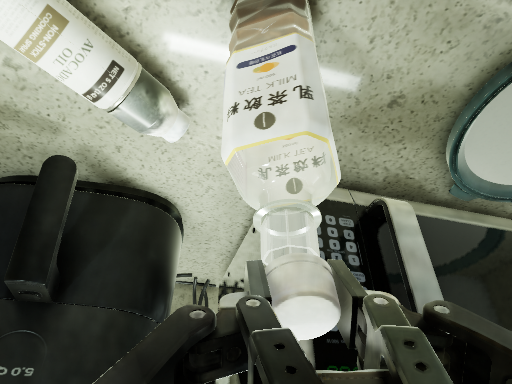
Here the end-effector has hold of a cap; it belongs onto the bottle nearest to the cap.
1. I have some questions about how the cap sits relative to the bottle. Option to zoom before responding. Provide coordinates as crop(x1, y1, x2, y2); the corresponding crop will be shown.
crop(230, 230, 370, 370)
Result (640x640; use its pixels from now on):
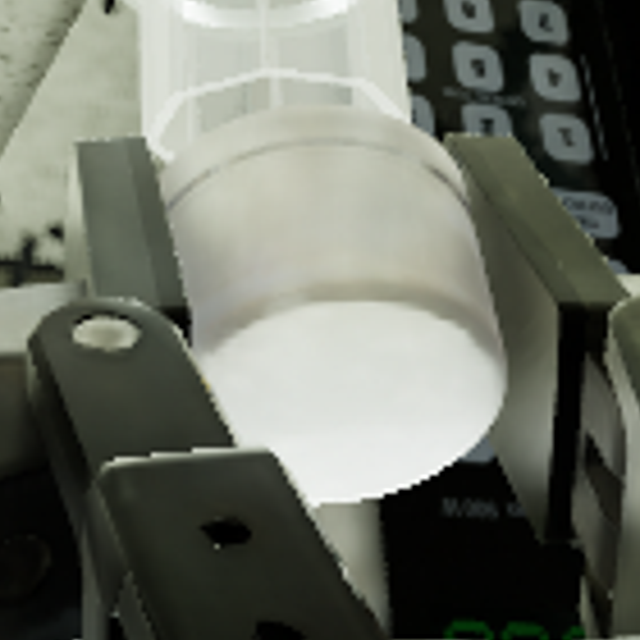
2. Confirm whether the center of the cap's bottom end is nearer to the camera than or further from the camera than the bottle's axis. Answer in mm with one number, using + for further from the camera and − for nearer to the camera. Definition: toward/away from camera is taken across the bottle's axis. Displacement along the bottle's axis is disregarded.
3.1
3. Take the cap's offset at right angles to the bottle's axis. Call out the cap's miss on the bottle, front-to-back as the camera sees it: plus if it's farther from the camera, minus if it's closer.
+3.1 mm
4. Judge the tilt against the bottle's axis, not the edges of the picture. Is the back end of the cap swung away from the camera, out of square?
No
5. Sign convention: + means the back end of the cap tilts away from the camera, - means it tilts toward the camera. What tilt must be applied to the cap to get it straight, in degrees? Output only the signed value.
+16
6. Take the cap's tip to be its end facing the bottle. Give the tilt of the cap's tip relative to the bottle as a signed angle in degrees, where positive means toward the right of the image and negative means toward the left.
-4°
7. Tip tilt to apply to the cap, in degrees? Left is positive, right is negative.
-4°
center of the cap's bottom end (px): (302, 214)
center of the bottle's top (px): (275, 133)
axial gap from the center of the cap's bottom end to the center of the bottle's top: 7.3 mm
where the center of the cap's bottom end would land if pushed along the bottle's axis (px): (296, 146)
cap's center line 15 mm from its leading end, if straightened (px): (315, 366)
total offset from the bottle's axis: 3.7 mm
